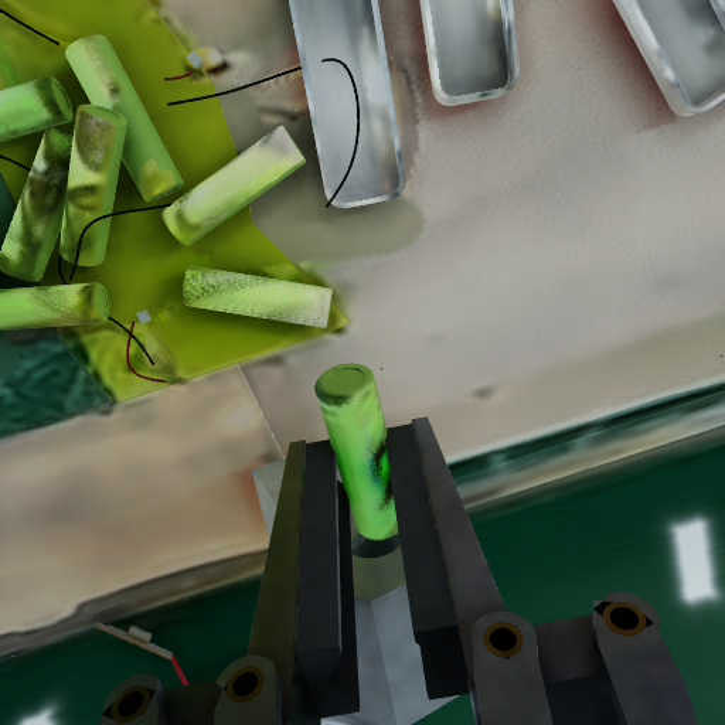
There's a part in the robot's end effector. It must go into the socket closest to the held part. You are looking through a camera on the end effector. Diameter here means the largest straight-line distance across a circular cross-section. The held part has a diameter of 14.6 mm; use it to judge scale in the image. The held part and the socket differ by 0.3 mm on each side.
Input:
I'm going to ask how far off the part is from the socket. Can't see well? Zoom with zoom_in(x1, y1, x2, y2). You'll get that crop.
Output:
zoom_in(270, 320, 530, 580)
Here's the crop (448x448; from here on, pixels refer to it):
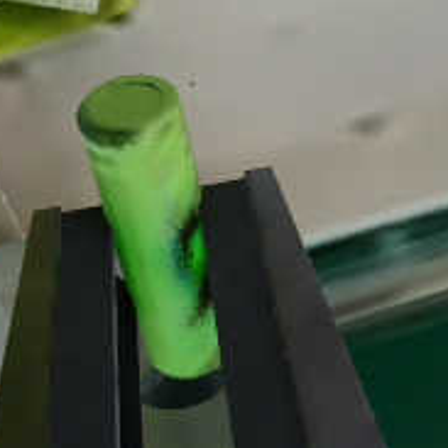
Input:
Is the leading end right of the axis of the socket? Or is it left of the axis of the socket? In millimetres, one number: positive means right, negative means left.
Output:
2.8
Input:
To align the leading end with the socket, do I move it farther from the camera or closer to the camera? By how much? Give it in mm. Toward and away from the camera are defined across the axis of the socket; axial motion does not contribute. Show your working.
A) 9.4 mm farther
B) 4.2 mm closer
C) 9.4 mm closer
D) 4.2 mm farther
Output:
Leading end at (190, 344), socket at (181, 382)
Gap along the axis ≈ 4.0 mm
Pushed straight in, it lands at (194, 365)
Its miss has a component of 13.5 px farther from the camera
Scale that way ≈ 3.19 px/mm
Offset = 13.5 / 3.19 = 4.2 mm
=> B
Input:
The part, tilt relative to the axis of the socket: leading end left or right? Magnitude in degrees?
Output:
2 deg right
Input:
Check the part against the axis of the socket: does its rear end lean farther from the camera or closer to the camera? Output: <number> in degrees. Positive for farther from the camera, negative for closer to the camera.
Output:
-21
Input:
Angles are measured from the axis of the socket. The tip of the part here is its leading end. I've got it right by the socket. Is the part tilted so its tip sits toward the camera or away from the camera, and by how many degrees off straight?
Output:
Tip away from the camera, 21°
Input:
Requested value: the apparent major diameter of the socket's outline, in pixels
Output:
93
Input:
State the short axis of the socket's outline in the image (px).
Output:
50
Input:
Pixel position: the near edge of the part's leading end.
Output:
(198, 380)
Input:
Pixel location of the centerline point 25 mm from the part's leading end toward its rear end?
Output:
(162, 240)
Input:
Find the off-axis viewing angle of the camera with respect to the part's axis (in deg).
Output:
40
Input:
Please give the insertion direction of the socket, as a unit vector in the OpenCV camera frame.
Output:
[0.19, 0.95, 0.25]
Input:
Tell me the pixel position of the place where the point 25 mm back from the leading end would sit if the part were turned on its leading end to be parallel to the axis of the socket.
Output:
(162, 207)
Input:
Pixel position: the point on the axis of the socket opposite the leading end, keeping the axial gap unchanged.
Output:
(176, 361)
